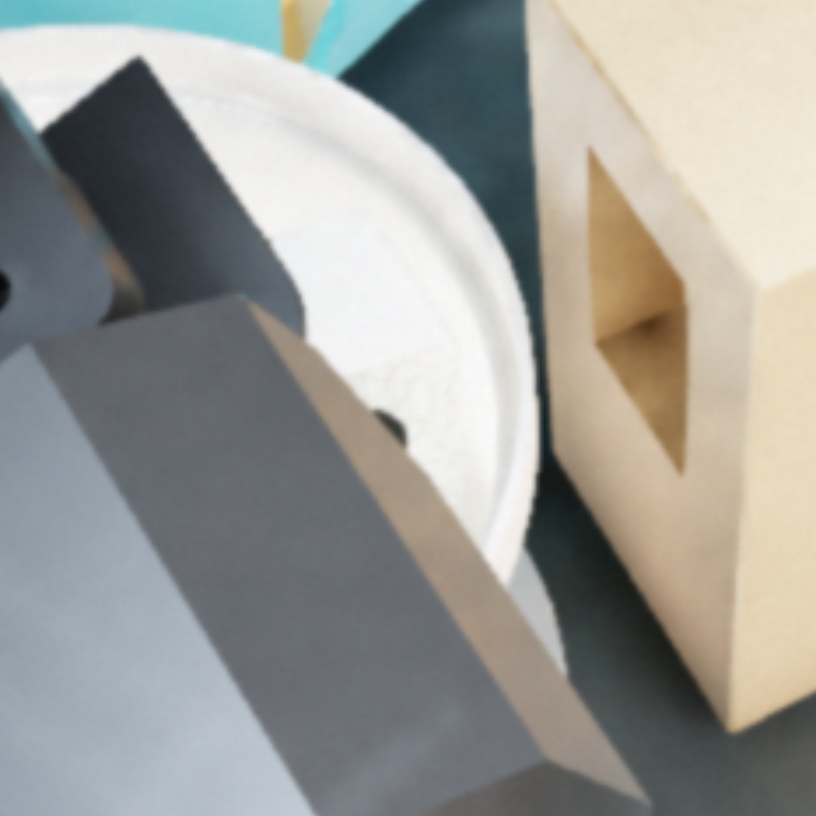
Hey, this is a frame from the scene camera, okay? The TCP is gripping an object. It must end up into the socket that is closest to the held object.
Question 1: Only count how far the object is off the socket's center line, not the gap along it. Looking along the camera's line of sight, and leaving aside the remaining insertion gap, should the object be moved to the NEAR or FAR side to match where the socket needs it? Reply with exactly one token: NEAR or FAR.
NEAR
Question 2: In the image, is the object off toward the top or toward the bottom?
Top
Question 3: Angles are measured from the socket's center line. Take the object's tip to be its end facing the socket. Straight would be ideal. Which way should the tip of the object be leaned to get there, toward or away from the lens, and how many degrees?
Toward the lens, 6°
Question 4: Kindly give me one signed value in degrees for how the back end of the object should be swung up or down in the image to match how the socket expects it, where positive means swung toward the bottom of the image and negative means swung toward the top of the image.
+3°
